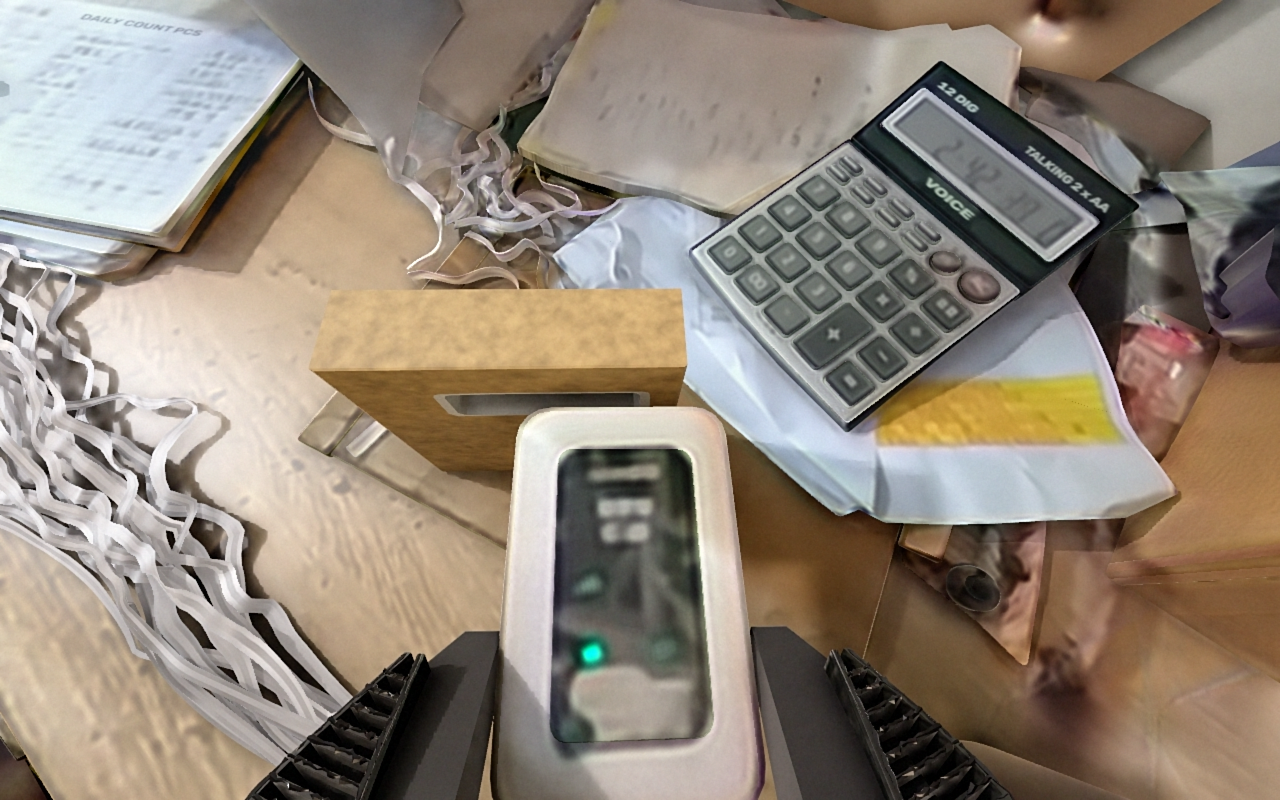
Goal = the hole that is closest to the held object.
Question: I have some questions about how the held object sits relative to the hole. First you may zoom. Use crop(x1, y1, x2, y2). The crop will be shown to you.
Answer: crop(160, 40, 920, 800)
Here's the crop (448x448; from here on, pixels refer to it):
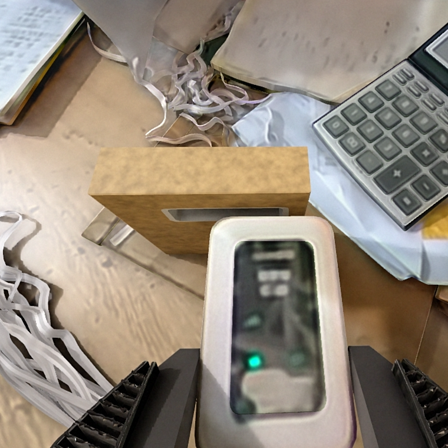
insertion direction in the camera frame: [-0.03, -0.91, 0.41]
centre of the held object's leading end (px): [272, 219]
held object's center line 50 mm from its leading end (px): [273, 322]
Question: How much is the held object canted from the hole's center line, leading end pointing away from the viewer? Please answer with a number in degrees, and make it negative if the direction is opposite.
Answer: -2
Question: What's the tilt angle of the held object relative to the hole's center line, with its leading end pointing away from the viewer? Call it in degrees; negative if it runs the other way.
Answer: -2
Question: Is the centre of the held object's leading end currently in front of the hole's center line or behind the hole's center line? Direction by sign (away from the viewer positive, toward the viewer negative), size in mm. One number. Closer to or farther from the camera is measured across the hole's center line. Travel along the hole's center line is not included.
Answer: -12
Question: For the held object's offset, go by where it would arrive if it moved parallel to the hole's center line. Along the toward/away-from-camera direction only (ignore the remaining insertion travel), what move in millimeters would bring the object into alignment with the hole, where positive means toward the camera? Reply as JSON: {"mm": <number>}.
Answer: {"mm": -12}
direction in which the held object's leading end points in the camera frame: [-0.03, -0.92, 0.38]
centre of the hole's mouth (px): [227, 214]
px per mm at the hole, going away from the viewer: 0.7
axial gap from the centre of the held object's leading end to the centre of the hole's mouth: 8 mm
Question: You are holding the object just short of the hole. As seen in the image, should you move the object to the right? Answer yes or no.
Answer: No
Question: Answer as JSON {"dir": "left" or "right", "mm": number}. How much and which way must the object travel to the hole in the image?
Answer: {"dir": "left", "mm": 24}
